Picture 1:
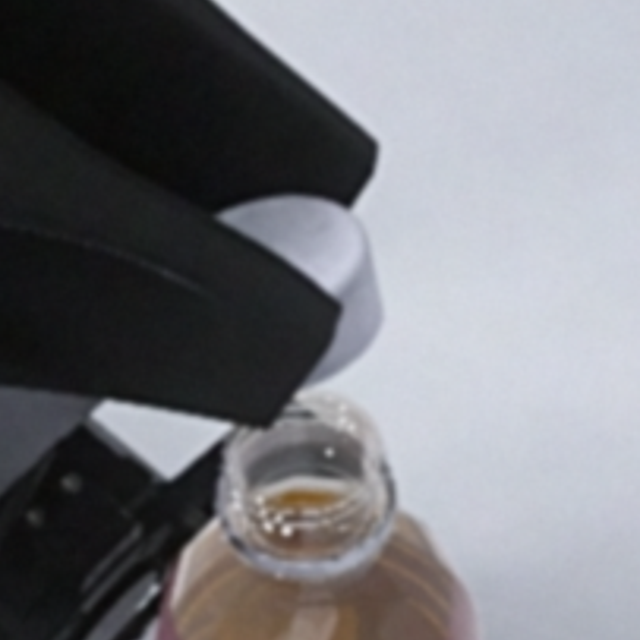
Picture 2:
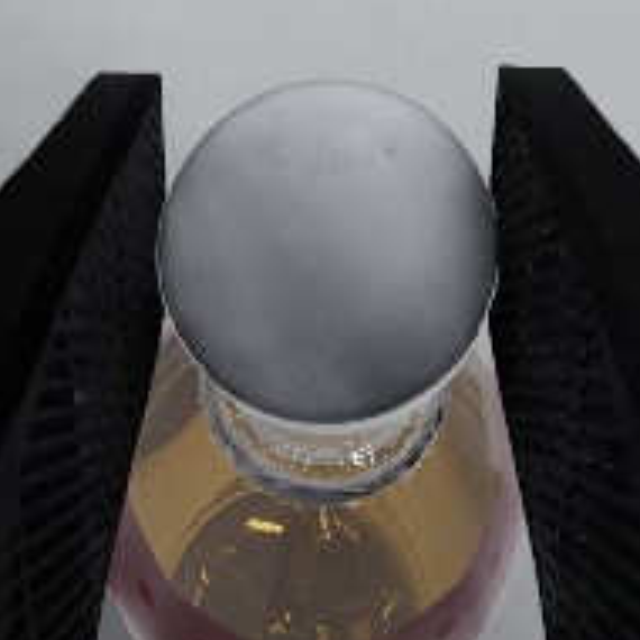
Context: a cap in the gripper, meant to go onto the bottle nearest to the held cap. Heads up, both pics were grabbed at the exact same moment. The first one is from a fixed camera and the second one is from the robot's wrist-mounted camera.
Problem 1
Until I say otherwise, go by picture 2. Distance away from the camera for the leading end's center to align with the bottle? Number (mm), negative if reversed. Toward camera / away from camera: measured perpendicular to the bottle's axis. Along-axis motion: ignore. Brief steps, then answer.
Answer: Picture 2: leading end at (332, 266), bottle at (332, 328)
Picture 1: leading end at (280, 327), bottle at (305, 447)
Let g be the gap along the axis, d the offset away from picture 2's camera, and s the offset to the right in picture 2
s ≈ -0.8 mm
In picture 2 it looks 5.6 mm out along the axis: 0.33 g + 0.94 d + 0.01 s = 5.6
In picture 1 it looks 17.4 mm out along the axis: 0.64 g - 0.26 d - 0.73 s = 17.4
Solving: g = 25.1 mm, d = -2.9 mm
=> 2.9
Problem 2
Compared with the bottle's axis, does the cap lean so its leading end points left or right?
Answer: right
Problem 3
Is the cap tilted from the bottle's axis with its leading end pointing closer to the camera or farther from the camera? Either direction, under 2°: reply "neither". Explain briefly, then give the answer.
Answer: Leading end at (332, 266)
10 mm back along its center line: (328, 245)
If it were straight, that would be at (337, 224)
The difference has a component of 21.0 px closer to the camera
At about 10.56 px/mm, that's 21.0 / 10.56 = 2.0 mm
Its rear end leans asin(2.0 / 10) = 12° that way, so its leading end points farther from the camera
=> farther
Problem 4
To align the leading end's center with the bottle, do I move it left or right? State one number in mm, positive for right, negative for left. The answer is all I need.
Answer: 0.8
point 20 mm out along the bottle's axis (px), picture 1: (300, 360)
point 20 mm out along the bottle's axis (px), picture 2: (341, 259)
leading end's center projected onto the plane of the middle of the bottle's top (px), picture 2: (321, 353)
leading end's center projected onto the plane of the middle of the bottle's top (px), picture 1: (288, 439)
